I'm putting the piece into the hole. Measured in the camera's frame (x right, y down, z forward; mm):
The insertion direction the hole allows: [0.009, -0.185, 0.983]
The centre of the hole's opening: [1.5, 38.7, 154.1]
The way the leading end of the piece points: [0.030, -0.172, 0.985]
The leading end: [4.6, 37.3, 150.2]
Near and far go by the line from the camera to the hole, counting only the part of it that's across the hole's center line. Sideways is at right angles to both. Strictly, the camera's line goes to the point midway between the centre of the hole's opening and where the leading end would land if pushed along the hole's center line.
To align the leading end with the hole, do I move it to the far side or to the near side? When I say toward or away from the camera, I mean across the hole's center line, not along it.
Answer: far side
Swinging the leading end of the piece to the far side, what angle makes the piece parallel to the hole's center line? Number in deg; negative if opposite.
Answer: -1
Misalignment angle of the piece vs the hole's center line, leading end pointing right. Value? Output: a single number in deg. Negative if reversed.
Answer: 1
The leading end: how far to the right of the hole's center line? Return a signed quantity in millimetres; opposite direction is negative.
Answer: 3.2
